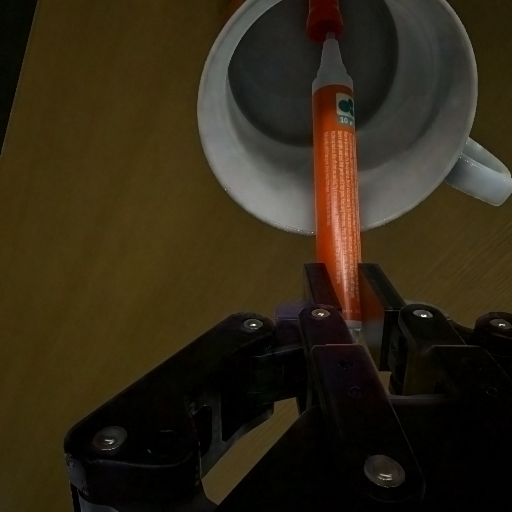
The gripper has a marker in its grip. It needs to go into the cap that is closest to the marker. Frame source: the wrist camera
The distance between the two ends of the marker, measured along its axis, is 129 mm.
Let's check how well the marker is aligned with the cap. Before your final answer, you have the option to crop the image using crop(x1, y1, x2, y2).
crop(270, 10, 370, 110)
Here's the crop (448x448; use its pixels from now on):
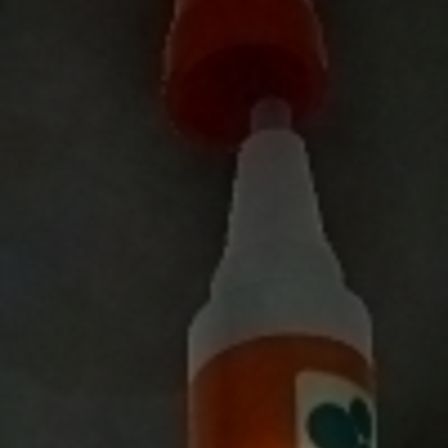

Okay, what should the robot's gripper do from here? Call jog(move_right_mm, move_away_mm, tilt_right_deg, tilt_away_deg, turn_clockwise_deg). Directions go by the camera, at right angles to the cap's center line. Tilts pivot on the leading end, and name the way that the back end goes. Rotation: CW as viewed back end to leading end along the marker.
jog(-2.3, -1.7, 0, 0, 0)
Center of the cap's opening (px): (244, 94)
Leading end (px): (269, 104)
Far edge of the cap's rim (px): (247, 140)
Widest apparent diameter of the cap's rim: 138 px
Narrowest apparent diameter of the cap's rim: 95 px
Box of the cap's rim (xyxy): [176, 43, 313, 141]
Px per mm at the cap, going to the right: 10.8
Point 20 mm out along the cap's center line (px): (251, 279)
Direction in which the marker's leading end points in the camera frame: [0.01, -0.97, 0.25]
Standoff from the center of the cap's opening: 0.1 mm
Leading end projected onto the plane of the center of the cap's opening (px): (269, 103)
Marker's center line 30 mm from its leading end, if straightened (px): (281, 384)
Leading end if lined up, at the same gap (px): (244, 94)
